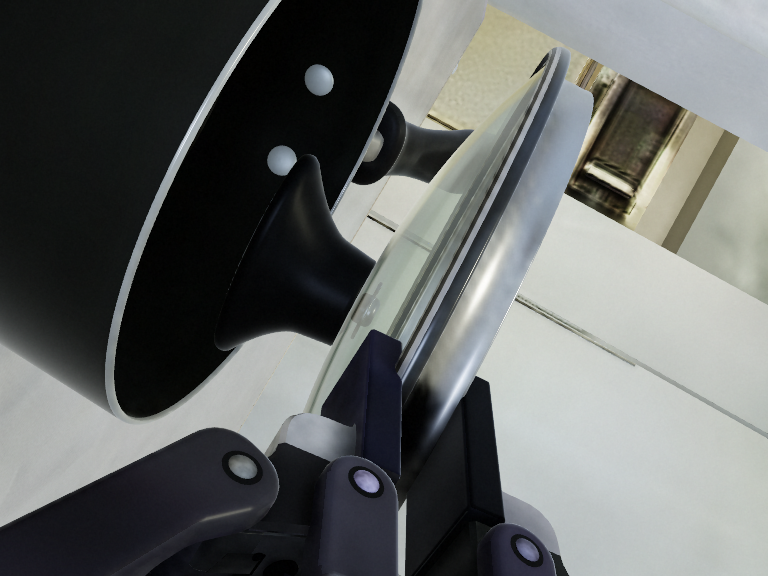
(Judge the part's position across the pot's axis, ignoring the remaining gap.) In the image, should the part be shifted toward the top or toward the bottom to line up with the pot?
Toward the top

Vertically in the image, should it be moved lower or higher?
Higher

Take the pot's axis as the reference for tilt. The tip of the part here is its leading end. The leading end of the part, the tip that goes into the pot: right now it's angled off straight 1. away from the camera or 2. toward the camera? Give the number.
2

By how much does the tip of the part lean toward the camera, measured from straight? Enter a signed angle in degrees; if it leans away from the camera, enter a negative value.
5°

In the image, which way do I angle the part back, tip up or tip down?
Tip up

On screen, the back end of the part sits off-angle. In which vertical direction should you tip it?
Down

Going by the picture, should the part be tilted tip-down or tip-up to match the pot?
tip-up

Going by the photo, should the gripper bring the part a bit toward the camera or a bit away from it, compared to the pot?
A bit away from the camera, 6.1 mm.

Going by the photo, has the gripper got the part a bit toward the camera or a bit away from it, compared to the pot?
A bit toward the camera, 6.1 mm.
